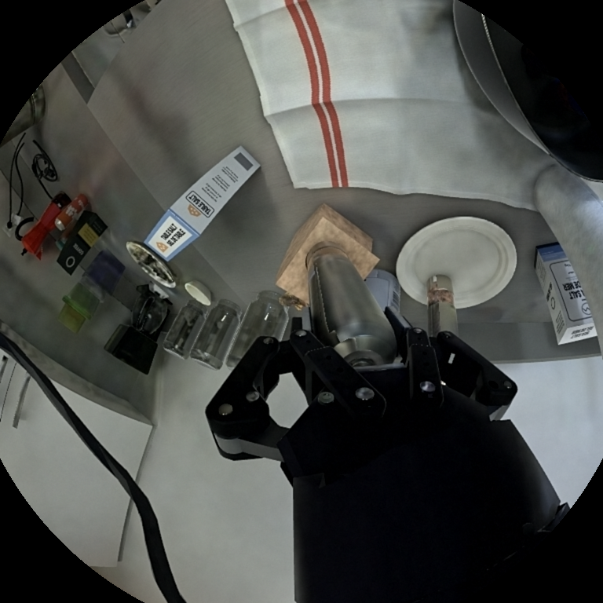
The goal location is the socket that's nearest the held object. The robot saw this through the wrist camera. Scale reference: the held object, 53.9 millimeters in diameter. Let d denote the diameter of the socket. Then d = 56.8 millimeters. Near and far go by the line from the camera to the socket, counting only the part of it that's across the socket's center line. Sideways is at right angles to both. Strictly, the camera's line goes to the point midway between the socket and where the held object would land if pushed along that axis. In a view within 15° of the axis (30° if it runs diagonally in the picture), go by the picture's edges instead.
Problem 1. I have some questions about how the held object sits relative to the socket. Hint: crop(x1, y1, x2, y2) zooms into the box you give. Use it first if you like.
crop(270, 210, 400, 340)
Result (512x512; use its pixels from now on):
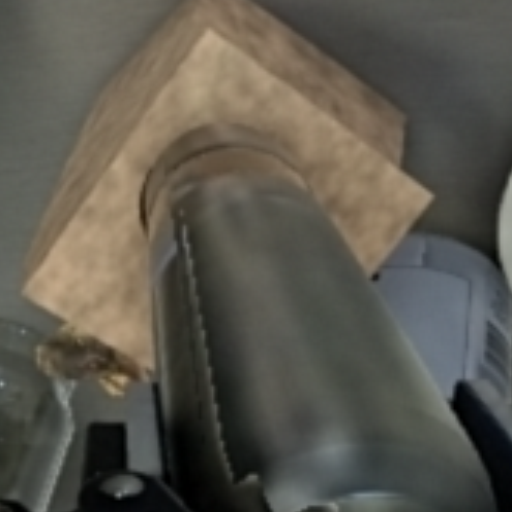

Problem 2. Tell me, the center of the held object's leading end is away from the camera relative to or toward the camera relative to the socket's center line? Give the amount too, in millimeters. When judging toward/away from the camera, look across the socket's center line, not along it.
3 mm toward

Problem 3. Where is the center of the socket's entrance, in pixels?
[220, 207]

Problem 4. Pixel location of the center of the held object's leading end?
[223, 197]

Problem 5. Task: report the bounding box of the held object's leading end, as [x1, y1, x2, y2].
[145, 121, 300, 269]

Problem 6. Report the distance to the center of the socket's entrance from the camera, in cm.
32.3 cm

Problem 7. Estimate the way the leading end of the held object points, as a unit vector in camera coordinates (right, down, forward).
[0.00, -0.45, 0.89]

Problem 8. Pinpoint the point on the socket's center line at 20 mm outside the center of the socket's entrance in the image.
[231, 224]

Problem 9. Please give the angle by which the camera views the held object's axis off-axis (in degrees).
17

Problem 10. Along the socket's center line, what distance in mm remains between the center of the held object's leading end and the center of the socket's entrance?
Hard to tell at this size: probably 0 to 14 mm. A closer look would settle it.

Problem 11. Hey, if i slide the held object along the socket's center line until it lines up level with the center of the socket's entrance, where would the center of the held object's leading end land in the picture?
[222, 195]

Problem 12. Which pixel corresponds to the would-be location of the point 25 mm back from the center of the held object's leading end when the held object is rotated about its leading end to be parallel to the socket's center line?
[236, 218]
